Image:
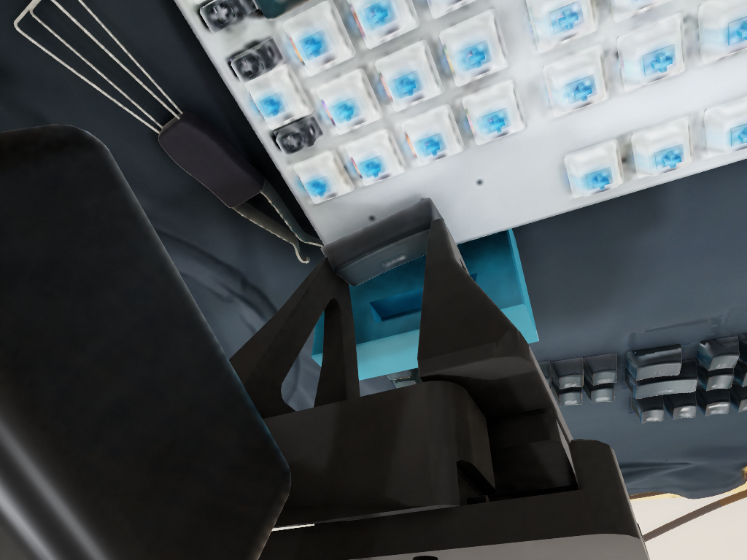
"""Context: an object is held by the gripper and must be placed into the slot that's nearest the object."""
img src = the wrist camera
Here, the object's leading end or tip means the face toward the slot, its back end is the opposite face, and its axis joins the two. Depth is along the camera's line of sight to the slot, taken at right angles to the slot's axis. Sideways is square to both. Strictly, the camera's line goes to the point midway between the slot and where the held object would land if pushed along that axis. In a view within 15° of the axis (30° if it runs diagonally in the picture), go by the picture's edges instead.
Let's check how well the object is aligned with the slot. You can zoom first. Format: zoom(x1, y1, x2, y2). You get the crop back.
zoom(320, 180, 530, 390)
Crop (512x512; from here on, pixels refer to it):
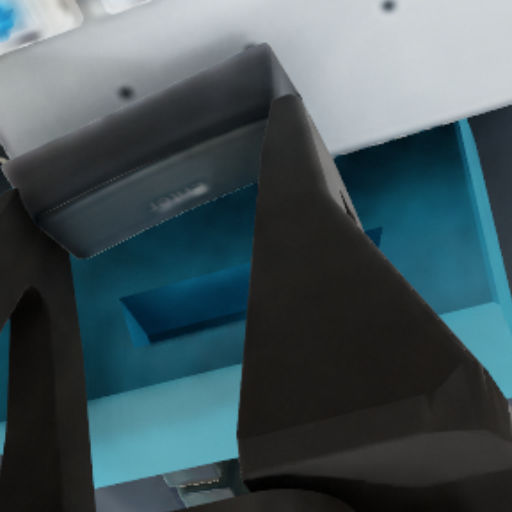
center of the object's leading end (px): (187, 194)
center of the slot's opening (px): (247, 290)
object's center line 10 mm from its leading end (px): (158, 160)
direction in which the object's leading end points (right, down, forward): [0.44, 0.45, 0.78]
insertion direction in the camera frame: [0.42, 0.61, 0.67]
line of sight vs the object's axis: 38.5°
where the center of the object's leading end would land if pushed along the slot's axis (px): (232, 267)

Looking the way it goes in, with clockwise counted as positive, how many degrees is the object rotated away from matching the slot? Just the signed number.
-7.4

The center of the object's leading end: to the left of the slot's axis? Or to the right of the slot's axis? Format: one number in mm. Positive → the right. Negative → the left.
-0.1

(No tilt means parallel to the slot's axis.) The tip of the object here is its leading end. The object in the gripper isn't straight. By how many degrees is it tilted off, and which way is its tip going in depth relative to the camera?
9.7°, tip away from the camera

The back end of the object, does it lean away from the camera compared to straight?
No

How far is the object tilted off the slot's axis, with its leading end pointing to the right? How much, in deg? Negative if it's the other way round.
5.1

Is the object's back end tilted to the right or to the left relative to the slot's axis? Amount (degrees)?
5.1° left

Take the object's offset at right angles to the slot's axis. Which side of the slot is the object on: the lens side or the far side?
the far side

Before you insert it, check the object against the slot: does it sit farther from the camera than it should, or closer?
Farther

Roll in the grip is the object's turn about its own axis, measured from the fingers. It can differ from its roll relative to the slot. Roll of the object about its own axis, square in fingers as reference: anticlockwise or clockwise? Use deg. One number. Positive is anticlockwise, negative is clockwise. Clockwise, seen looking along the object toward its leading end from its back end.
6.8
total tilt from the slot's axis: 11.0°
